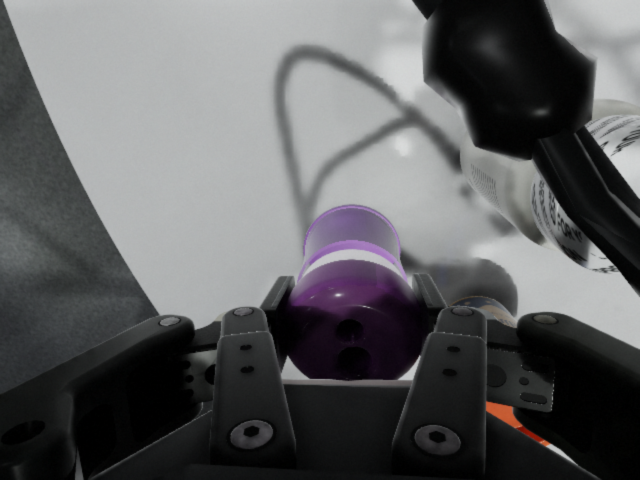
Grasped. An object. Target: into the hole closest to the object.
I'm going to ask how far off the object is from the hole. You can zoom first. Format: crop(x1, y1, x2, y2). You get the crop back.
crop(250, 220, 430, 400)
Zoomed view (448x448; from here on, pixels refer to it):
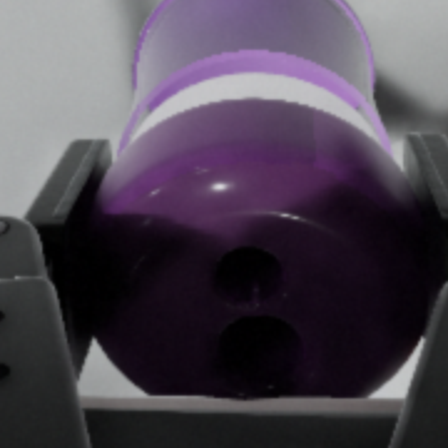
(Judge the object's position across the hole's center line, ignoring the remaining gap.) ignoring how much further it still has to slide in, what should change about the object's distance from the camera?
make it farther
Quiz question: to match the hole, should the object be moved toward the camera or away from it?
Away from it
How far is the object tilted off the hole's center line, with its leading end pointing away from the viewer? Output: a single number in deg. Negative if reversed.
-6
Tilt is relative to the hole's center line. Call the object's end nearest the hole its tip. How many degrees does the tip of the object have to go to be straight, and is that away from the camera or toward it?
6°, away from the camera
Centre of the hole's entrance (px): (253, 179)
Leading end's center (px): (254, 190)
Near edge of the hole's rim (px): (252, 57)
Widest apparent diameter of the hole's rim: 263 px
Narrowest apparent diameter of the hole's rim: 231 px
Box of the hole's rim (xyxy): [123, 58, 385, 289]
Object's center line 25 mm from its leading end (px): (254, 304)
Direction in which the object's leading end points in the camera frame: [0.07, -0.46, 0.89]
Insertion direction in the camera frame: [0.07, -0.36, 0.93]
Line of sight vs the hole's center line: 28°
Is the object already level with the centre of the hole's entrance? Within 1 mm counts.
No
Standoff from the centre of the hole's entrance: 8.2 mm
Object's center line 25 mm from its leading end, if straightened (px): (256, 288)
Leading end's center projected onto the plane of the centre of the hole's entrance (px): (254, 164)
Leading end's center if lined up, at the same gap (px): (253, 205)
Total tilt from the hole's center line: 6°
